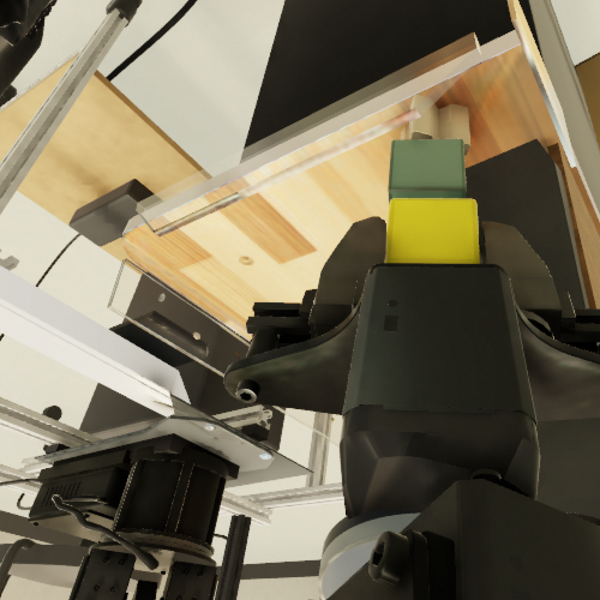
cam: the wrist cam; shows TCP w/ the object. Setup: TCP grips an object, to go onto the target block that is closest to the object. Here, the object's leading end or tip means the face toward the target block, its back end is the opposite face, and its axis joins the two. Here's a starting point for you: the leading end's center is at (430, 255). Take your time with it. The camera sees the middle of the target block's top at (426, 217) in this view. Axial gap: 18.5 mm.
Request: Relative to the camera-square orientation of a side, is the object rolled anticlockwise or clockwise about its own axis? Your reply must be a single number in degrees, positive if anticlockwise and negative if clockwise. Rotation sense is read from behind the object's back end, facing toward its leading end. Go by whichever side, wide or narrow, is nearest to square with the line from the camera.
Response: -1
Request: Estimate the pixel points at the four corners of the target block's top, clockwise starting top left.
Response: (387, 189), (467, 188), (462, 242), (390, 242)
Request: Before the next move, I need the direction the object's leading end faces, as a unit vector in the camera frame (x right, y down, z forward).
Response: [0.07, -0.79, 0.62]
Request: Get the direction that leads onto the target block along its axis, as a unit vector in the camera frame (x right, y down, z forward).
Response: [0.06, -0.79, 0.61]
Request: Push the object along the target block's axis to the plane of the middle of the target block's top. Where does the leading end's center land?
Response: (430, 218)
